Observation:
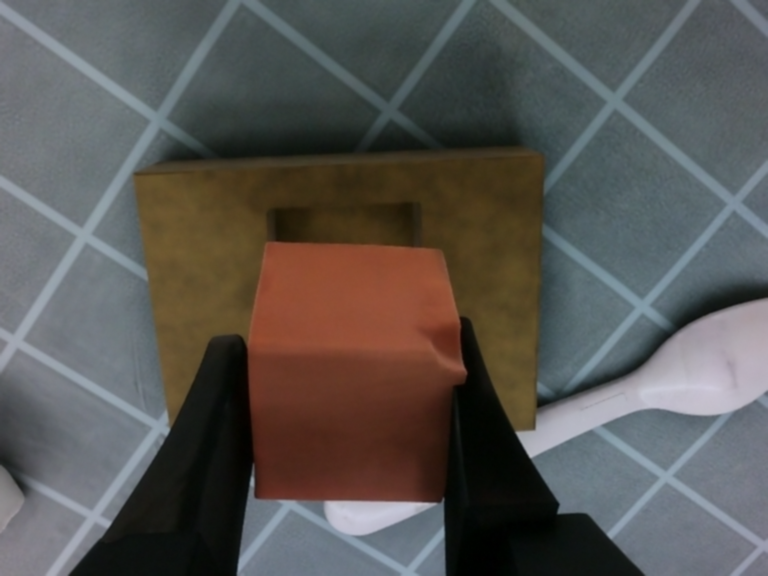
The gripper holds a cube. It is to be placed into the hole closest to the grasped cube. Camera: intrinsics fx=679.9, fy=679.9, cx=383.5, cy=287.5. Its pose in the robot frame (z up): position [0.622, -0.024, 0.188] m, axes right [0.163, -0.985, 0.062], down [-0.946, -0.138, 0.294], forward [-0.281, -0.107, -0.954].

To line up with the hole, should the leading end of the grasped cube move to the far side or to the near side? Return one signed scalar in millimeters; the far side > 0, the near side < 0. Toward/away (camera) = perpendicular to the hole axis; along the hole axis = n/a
-0.2
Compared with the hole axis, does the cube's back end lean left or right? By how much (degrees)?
1° left
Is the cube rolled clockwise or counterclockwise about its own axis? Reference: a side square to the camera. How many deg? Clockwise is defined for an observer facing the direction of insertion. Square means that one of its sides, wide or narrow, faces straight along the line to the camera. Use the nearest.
4° clockwise
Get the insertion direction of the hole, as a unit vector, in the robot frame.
[0.00, 0.00, -1.00]
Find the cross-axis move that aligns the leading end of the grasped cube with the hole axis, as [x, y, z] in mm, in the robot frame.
[0.2, 0.1, 0.0]
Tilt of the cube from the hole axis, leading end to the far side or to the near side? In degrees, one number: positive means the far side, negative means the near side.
-15
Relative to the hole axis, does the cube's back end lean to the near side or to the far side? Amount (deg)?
15° to the far side
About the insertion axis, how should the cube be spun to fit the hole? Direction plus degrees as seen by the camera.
CCW 6°
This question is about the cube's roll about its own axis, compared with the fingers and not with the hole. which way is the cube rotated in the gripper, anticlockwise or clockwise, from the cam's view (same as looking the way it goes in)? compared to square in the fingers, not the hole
clockwise
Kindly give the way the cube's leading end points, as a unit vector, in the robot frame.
[0.26, 0.03, -0.96]
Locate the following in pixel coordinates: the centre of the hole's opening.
[346, 279]
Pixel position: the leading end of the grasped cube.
[347, 315]
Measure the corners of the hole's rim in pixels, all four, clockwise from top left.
[261, 208], [421, 201], [424, 345], [275, 354]
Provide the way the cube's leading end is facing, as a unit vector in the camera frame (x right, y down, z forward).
[-0.05, -0.54, 0.84]
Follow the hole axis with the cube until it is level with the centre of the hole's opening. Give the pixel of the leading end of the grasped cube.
[346, 280]
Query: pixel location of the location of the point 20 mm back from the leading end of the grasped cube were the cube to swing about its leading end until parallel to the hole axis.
[348, 351]
